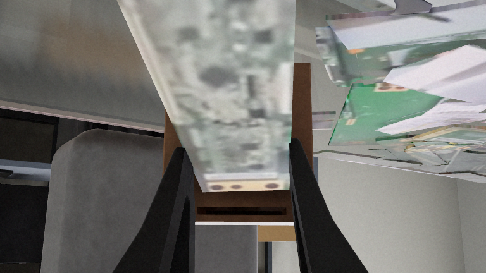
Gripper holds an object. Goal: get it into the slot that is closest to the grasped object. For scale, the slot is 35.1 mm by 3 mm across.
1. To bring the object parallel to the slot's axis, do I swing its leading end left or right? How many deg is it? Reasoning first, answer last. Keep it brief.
Leading end at (245, 188)
50 mm back along its center line: (233, 126)
If it were straight, that would be at (242, 170)
The difference has a component of 9.7 px left
At about 3.47 px/mm, that's 9.7 / 3.47 = 2.8 mm
Its tail end leans asin(2.8 / 50) = 3° that way, so its leading end points right
=> 3 deg left
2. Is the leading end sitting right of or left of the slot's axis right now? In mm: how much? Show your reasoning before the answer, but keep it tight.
Leading end at (245, 188), slot at (241, 210)
Gap along the axis ≈ 2.5 mm
Pushed straight in, it lands at (245, 189)
Its miss has a component of 4.2 px right
Scale that way ≈ 2.52 px/mm
Offset = 4.2 / 2.52 = 1.7 mm
=> 1.7 mm right
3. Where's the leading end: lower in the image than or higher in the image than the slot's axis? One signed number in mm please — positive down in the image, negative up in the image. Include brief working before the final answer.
Leading end at (245, 188), slot at (241, 210)
Gap along the axis ≈ 2.5 mm
Pushed straight in, it lands at (245, 189)
Its miss has a component of 21.4 px up in the image
Scale that way ≈ 2.54 px/mm
Offset = 21.4 / 2.54 = 8.4 mm
=> -8.4
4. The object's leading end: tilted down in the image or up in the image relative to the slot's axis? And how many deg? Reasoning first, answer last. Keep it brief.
Leading end at (245, 188)
50 mm back along its center line: (233, 126)
If it were straight, that would be at (242, 170)
The difference has a component of 45.6 px up in the image
At about 3.4 px/mm, that's 45.6 / 3.4 = 13.4 mm
Its tail end leans asin(13.4 / 50) = 16° that way, so its leading end points down in the image
=> 16 deg down
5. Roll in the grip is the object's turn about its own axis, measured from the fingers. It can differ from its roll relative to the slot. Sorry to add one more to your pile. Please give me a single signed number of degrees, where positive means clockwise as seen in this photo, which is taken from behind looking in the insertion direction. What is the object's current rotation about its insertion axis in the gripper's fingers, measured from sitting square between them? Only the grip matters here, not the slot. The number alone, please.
2
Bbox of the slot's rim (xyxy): [197, 206, 286, 214]
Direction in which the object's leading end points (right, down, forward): [0.08, 0.47, 0.88]
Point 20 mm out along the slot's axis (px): (240, 207)
